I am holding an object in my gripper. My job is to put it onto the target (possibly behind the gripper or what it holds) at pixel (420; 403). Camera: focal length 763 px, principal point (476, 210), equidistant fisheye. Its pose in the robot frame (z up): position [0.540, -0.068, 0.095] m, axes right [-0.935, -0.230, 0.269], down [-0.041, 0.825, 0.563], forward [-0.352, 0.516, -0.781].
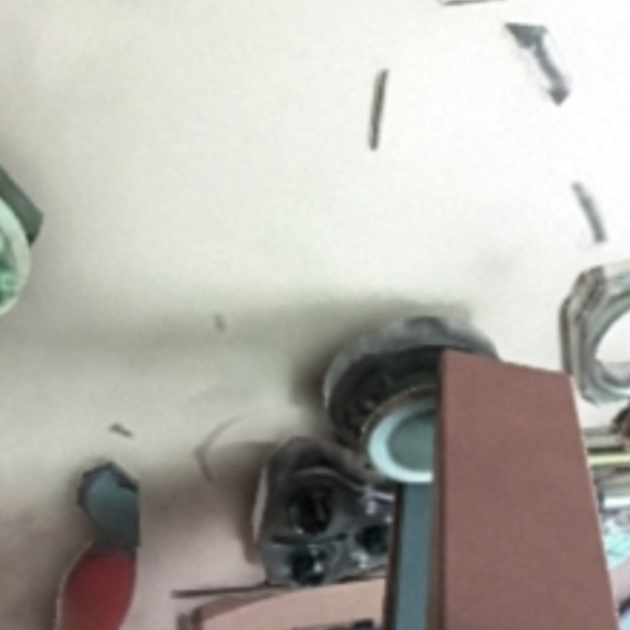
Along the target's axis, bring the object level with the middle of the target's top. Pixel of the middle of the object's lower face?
(418, 388)

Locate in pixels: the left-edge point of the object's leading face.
(361, 447)

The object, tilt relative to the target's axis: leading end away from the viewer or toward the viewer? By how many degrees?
Away, 1°

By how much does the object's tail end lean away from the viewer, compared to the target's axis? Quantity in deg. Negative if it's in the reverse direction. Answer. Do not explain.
-1

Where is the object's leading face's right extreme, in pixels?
(500, 410)

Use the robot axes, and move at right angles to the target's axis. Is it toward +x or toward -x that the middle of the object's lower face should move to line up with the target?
-x

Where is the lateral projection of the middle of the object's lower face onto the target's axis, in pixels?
(432, 444)

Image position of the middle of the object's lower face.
(431, 429)

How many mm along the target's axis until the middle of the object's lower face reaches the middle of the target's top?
9.4 mm

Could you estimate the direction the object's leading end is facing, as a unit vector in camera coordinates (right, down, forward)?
[-0.24, -0.55, 0.80]

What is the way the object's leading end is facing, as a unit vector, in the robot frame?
[-0.04, 0.01, -1.00]

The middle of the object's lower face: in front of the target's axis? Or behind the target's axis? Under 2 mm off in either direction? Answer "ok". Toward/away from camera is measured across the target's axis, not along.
In front

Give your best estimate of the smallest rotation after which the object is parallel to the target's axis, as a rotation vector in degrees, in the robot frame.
[-1, -2, 0]

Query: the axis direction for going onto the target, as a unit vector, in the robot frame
[0.00, 0.00, -1.00]
